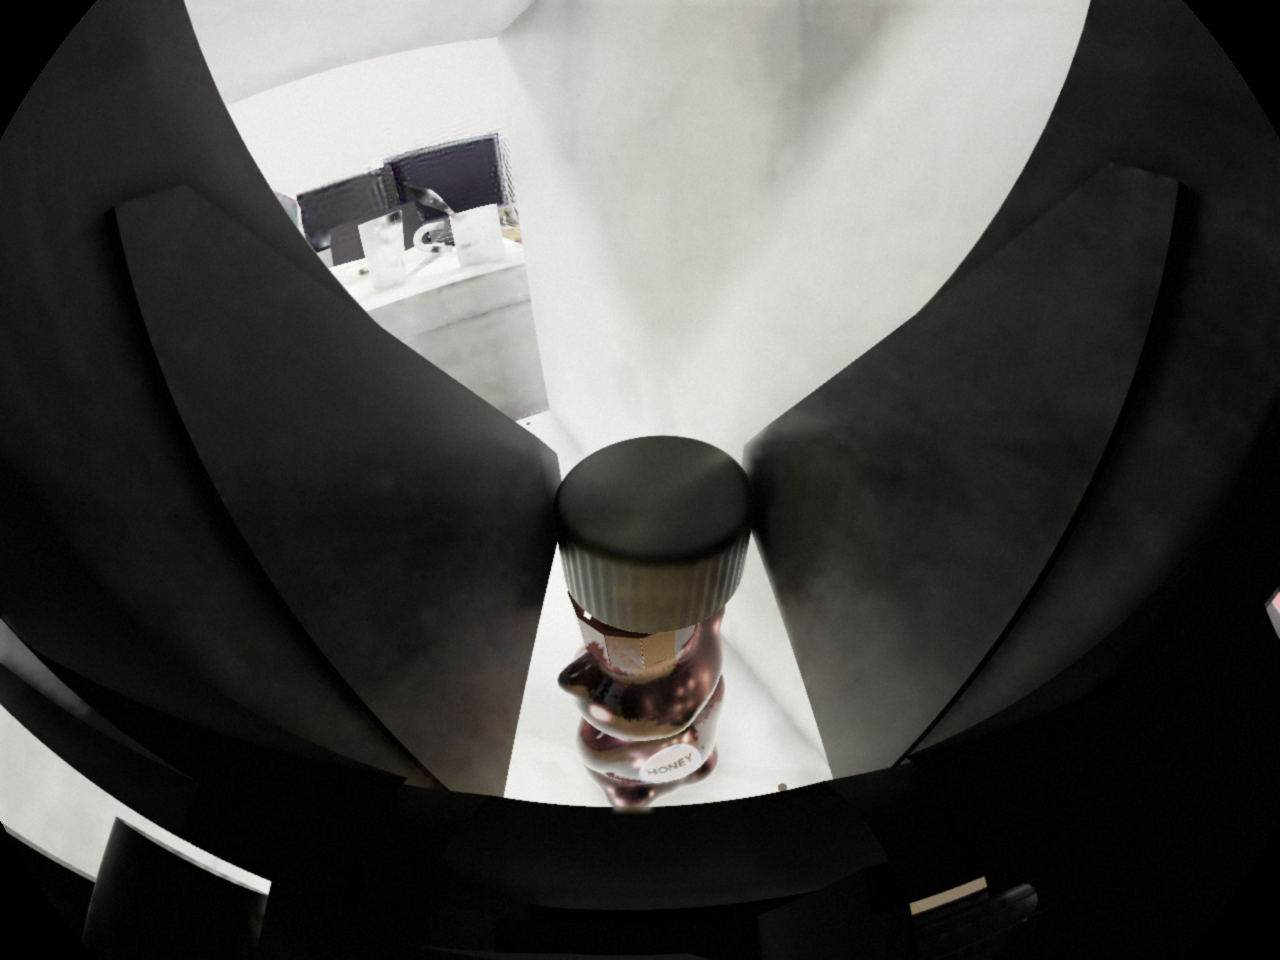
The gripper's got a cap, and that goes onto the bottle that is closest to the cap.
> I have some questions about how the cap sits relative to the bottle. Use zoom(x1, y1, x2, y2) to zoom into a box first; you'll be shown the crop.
zoom(480, 430, 830, 780)
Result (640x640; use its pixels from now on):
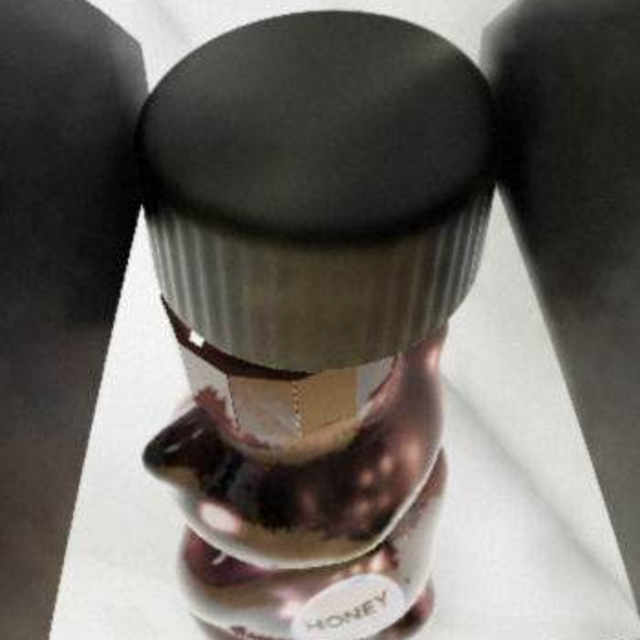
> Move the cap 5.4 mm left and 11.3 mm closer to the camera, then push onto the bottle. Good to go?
Not yet. That move goes the wrong way. Shift the cap 5.4 mm left and 11.3 mm farther from the camera. Then guide it straight on.
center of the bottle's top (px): (279, 281)
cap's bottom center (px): (318, 233)
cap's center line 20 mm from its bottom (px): (315, 103)
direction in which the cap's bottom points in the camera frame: [0.03, 0.76, 0.65]
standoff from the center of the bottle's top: 22.4 mm
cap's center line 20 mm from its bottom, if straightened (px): (310, 100)
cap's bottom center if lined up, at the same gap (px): (267, 169)
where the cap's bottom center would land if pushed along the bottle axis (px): (324, 343)
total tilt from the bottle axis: 1.9 degrees
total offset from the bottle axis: 12.5 mm
